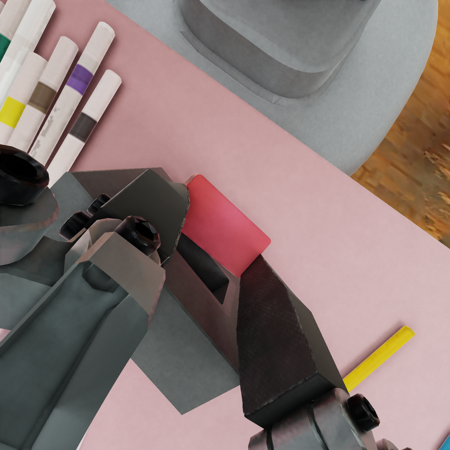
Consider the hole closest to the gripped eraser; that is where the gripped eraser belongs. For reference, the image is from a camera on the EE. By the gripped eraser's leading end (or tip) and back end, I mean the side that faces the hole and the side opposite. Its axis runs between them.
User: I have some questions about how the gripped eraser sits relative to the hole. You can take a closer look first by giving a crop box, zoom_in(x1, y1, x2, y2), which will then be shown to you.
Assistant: zoom_in(120, 190, 310, 380)
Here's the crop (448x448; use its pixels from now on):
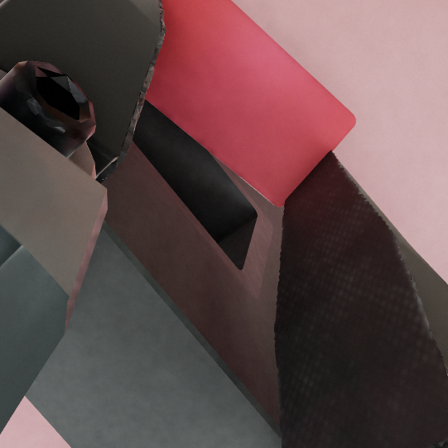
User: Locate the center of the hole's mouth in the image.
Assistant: [170, 141]
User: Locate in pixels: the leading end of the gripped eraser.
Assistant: [187, 125]
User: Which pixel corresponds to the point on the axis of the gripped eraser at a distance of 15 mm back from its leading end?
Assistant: [246, 59]
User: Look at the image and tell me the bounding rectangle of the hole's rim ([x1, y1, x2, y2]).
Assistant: [57, 28, 258, 273]
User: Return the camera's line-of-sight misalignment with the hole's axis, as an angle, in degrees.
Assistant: 65°
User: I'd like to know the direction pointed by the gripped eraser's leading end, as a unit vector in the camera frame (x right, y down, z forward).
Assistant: [-0.67, 0.74, 0.02]
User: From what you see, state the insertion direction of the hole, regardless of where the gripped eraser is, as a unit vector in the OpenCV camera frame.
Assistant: [-0.77, 0.58, 0.26]
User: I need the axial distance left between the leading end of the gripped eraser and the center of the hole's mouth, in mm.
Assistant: 4 mm
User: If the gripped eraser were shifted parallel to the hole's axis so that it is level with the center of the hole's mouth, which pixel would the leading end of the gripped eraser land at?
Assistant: [168, 139]
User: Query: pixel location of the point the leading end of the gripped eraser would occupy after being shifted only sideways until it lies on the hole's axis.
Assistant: [189, 127]
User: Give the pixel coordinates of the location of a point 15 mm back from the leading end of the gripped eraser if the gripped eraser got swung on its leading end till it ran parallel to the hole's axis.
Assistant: [256, 74]
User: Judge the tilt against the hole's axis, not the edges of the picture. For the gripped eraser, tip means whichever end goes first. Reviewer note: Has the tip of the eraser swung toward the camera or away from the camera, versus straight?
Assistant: The tip has swung 14° toward the camera.
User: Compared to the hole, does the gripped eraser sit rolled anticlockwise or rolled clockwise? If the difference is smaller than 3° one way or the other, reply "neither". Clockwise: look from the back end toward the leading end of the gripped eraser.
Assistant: anticlockwise
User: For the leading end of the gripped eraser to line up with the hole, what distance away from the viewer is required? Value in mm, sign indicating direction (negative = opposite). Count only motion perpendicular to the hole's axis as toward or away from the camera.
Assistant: 0
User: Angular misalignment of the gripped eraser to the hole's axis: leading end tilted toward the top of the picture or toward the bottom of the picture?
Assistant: down
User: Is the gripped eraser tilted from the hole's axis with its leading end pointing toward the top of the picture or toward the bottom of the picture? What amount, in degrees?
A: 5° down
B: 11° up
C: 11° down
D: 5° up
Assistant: C
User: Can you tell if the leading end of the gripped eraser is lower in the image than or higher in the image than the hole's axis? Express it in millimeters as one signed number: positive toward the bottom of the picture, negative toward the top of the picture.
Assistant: 0
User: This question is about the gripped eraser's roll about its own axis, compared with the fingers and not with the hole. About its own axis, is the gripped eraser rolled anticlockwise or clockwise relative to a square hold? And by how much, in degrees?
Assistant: 0°
